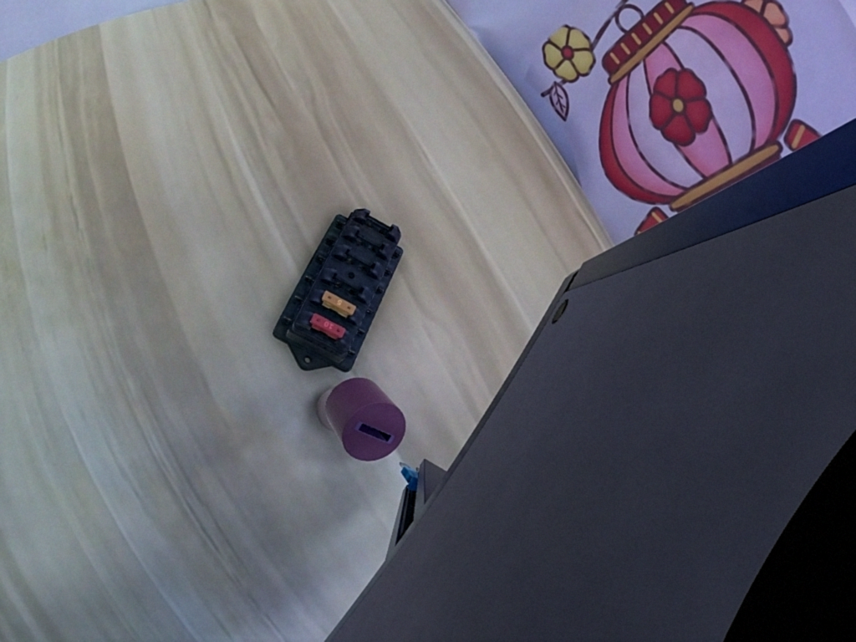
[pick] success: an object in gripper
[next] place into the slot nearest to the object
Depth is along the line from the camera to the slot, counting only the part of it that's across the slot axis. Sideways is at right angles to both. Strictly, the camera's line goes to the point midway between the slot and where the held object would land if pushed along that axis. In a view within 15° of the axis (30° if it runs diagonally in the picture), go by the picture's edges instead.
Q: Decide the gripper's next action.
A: Swing the object's tail end 3 degrees further from the camera, pivoting on its leading end. Turn it 3 degrees clockwise, as seen from its tail end. Shift the object 0.0036 m to the left and 0.0037 m nearer to the camera. Then push it straight in.
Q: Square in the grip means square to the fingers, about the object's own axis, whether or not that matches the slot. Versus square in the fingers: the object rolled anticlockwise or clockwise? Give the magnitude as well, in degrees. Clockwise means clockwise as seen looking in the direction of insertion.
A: 2 degrees anticlockwise
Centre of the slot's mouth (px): [375, 433]
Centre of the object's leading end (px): [411, 466]
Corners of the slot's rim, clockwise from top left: [362, 423], [391, 435], [387, 442], [358, 430]
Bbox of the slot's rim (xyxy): [358, 423, 391, 442]
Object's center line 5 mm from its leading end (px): [415, 472]
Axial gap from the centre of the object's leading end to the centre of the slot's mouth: 0.0300 m
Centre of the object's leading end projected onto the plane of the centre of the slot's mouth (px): [384, 433]
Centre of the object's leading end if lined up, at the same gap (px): [400, 466]
